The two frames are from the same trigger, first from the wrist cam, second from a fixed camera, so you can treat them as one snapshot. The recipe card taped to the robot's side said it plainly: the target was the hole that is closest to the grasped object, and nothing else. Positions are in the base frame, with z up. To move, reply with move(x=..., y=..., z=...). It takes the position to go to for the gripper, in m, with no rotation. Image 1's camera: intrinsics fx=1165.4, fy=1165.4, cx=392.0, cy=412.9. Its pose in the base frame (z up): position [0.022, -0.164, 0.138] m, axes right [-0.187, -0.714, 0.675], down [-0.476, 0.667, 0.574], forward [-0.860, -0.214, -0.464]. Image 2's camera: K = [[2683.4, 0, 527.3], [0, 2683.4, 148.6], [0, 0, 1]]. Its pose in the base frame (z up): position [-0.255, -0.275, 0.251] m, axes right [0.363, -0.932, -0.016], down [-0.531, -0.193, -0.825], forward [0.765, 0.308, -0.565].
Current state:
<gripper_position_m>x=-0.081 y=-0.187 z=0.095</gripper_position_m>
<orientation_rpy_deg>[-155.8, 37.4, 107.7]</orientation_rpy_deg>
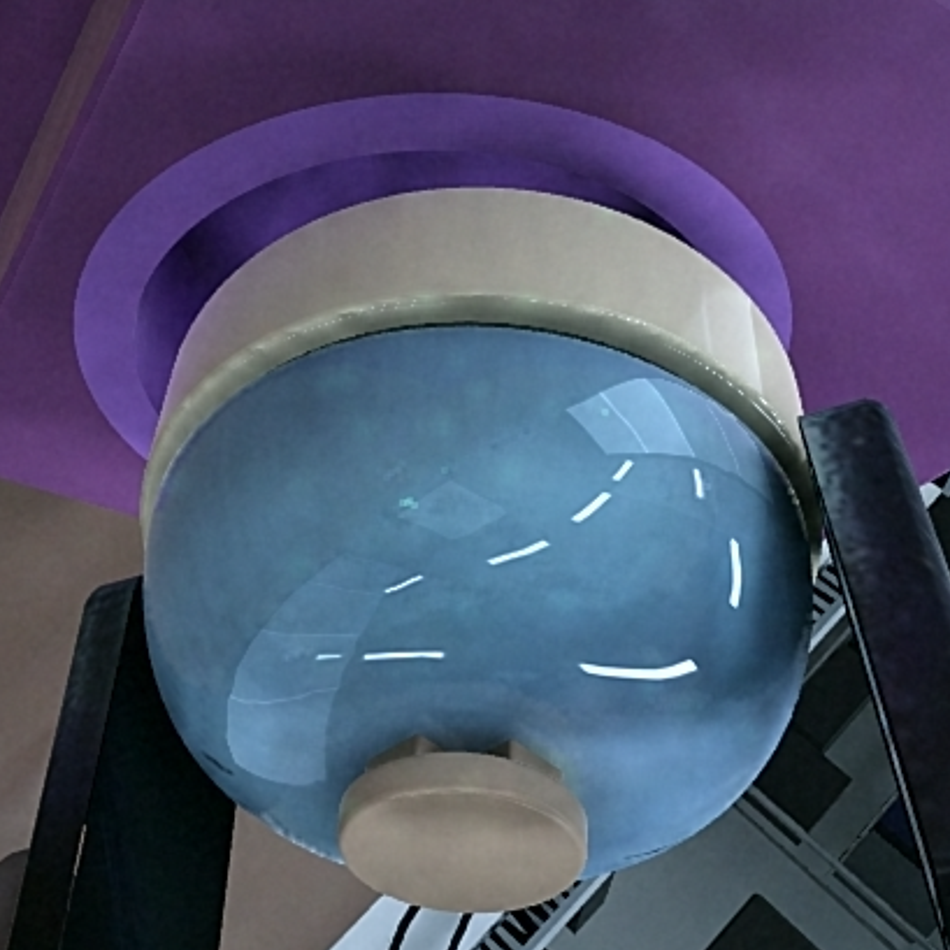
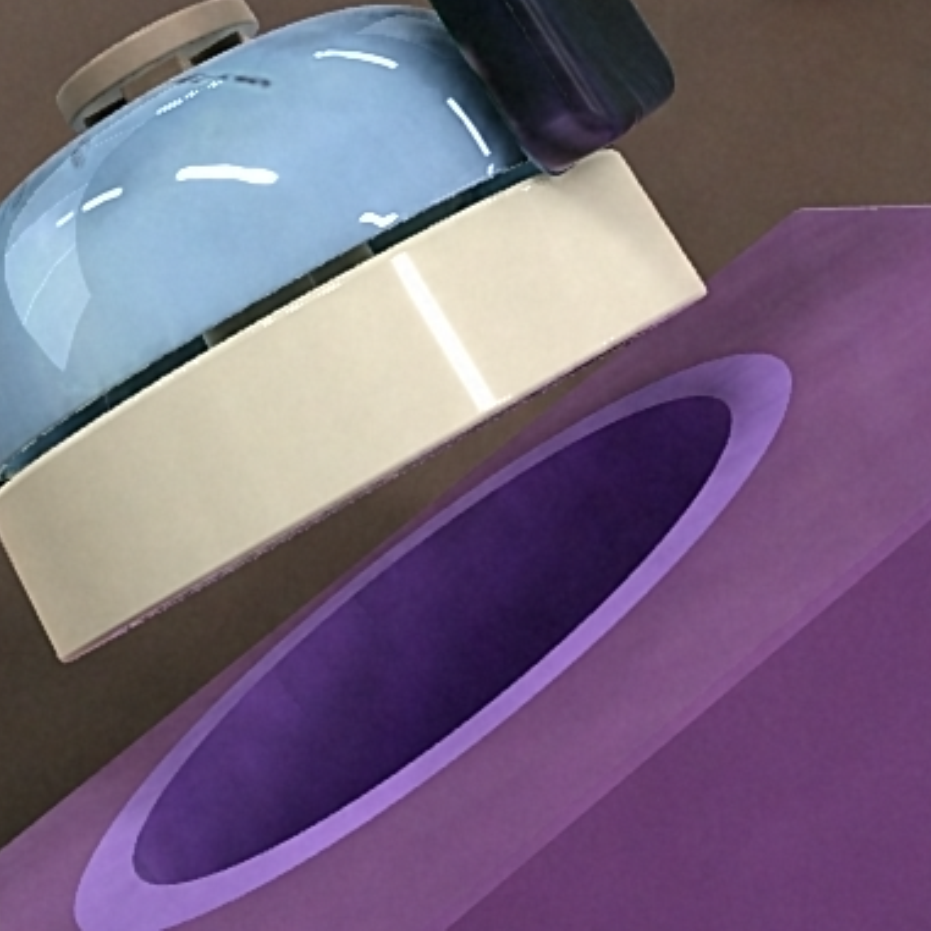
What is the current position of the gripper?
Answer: x=-0.081 y=-0.187 z=0.095
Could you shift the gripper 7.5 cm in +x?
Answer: move(x=-0.006, y=-0.187, z=0.095)
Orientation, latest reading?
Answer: [-155.8, 37.4, 107.7]
